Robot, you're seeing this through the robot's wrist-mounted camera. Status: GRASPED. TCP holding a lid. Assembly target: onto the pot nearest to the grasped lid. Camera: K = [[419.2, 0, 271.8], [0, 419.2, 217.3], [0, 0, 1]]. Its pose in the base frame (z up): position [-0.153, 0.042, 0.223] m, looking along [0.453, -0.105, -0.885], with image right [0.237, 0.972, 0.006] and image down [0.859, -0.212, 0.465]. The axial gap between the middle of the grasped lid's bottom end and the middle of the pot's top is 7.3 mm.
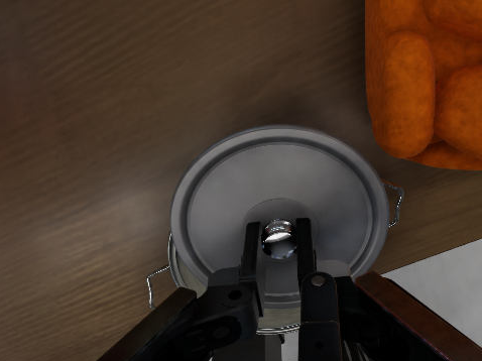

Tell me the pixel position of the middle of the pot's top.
[267, 260]
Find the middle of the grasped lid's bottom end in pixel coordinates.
[279, 221]
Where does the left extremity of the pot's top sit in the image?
[167, 262]
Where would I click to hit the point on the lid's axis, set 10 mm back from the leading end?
[280, 234]
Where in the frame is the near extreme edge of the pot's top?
[265, 165]
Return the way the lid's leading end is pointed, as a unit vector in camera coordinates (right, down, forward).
[-0.01, -0.54, 0.84]
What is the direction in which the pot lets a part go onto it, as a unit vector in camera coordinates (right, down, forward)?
[-0.01, -0.47, 0.89]
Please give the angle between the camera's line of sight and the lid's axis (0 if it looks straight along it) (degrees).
33 degrees
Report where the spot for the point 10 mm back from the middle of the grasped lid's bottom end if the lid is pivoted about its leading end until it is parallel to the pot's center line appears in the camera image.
[280, 232]
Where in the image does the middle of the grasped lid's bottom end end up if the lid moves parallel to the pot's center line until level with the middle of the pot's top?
[279, 214]
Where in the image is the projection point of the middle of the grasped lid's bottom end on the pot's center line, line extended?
[267, 268]
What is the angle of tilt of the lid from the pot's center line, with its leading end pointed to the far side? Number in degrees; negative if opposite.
-5
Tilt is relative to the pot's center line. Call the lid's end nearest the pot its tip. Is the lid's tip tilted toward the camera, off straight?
Yes.
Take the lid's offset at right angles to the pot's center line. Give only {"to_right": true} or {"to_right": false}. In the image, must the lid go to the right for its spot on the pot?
{"to_right": false}
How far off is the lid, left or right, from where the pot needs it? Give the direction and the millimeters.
6 mm right
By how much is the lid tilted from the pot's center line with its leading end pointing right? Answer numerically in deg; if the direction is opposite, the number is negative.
0
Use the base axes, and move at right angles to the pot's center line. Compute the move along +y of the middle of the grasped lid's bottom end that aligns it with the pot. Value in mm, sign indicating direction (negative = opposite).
-12
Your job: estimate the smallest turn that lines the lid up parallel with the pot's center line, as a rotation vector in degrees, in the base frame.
[-1, -5, 0]
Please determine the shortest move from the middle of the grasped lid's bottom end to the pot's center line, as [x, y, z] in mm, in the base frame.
[23.6, -11.7, 0.0]
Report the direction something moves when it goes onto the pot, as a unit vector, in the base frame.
[0.00, 0.00, -1.00]
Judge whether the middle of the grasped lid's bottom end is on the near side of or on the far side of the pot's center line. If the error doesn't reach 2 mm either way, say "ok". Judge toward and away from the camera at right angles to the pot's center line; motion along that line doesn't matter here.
near side
